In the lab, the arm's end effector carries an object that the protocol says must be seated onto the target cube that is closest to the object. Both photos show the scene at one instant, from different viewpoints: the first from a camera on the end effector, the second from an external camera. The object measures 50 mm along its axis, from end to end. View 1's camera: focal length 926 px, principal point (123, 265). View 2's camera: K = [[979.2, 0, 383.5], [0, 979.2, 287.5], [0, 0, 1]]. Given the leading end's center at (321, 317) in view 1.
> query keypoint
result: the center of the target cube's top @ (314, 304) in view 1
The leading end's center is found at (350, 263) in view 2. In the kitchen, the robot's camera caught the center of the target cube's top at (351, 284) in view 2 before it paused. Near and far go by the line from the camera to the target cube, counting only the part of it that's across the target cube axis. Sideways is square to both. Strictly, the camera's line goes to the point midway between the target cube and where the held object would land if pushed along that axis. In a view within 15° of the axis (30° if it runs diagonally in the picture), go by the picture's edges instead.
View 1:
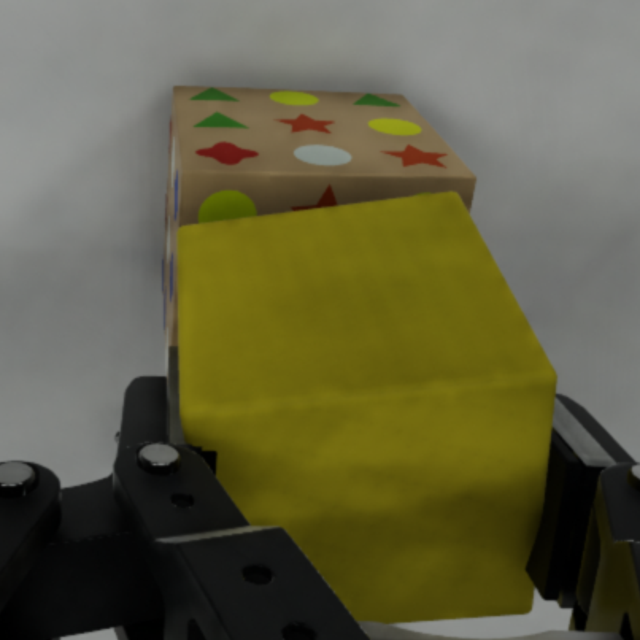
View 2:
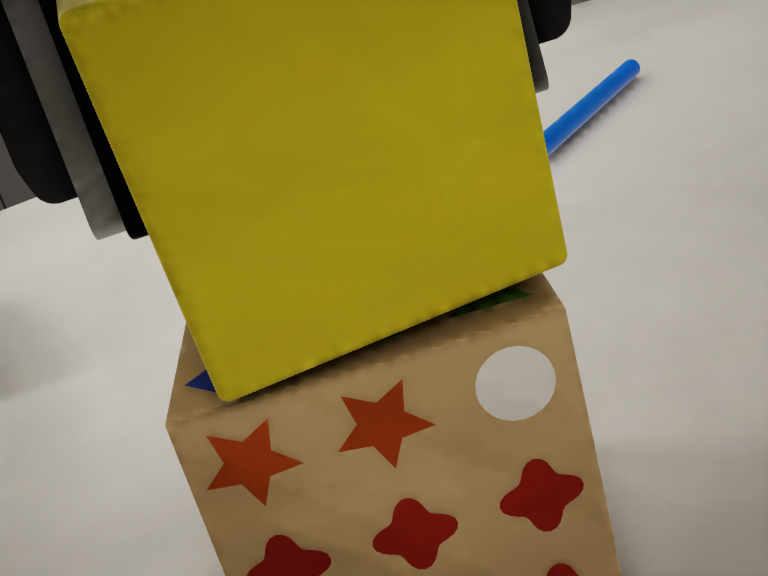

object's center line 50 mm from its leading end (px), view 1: (369, 521)
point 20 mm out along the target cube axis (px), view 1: (334, 361)
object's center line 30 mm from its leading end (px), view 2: (289, 75)
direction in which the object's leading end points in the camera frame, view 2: [0.26, 0.84, 0.47]
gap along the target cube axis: 3.7 mm
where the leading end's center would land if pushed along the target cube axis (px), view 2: (356, 285)
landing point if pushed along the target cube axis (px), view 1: (318, 308)
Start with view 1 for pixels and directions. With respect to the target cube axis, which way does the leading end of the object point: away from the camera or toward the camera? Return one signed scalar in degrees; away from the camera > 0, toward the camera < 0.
-5
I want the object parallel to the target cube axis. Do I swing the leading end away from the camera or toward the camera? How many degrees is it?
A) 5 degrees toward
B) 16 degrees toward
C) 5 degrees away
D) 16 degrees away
C
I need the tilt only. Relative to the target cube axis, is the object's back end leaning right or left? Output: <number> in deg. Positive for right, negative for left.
-4
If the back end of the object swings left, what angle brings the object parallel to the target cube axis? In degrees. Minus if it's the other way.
-4
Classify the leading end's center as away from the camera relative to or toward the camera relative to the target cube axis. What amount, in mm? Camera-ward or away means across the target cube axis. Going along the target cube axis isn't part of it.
away, 1.0 mm
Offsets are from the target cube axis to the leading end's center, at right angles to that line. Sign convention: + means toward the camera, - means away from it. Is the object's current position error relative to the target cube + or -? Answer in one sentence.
The error is -.
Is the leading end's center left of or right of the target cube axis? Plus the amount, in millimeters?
right, 0.4 mm
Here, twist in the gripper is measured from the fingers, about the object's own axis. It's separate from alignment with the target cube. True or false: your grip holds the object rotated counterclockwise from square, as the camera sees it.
True
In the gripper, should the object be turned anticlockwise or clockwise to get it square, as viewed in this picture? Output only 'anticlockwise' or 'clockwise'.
clockwise
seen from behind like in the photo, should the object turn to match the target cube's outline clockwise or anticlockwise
clockwise
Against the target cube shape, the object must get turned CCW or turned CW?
CW
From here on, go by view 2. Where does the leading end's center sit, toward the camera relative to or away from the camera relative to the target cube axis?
toward
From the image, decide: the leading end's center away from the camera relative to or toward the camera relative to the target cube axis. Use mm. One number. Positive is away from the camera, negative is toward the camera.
-0.8
